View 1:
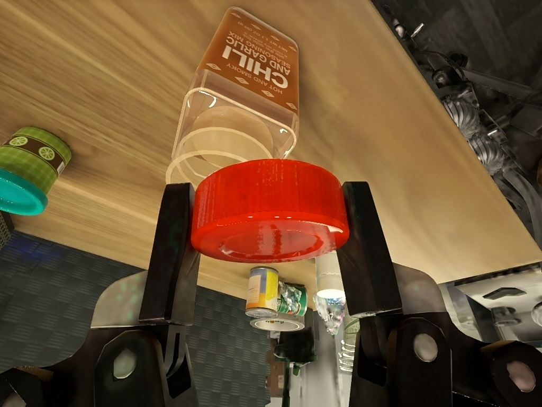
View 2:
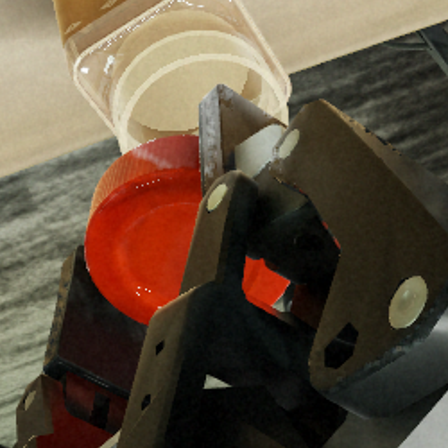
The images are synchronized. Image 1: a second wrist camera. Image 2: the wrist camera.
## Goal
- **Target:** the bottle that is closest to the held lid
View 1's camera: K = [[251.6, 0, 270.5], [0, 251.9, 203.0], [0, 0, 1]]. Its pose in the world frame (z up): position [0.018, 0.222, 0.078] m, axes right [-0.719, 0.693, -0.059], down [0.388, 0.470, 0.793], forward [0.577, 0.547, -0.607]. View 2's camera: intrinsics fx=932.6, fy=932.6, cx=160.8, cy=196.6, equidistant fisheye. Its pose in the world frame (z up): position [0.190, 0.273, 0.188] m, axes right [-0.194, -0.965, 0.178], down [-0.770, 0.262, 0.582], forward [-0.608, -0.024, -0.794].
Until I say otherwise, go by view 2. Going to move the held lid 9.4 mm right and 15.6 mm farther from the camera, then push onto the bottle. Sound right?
No. That move goes the wrong way. Swing the held lid's rear end 12 degrees right and 6 degrees farther from the camera, pivoting on its leading end. Shift the held lid 9.4 mm right and 15.6 mm closer to the camera. Then guide it straight on.
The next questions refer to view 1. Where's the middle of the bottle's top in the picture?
(220, 191)
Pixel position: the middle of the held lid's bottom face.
(269, 200)
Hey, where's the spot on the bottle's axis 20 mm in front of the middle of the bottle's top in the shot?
(208, 243)
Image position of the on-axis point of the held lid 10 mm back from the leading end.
(270, 232)
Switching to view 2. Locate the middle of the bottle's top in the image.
(205, 129)
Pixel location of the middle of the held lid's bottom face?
(192, 218)
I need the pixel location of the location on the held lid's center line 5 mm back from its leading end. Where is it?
(191, 232)
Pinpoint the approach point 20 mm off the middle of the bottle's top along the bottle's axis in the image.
(227, 183)
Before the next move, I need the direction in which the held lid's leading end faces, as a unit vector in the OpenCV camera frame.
[0.06, -0.57, 0.82]
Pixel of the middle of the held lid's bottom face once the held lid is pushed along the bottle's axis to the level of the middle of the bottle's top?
(185, 198)
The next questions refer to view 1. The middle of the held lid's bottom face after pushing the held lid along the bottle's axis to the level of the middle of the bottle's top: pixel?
(270, 182)
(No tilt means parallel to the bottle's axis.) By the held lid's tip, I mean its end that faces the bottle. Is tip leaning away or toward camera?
toward
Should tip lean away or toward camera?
away
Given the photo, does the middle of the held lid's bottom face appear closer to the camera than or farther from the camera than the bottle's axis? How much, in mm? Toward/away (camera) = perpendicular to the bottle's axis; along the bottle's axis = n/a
Closer, 9.2 mm
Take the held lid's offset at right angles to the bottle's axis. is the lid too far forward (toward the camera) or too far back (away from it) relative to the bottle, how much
too far forward, 9.2 mm
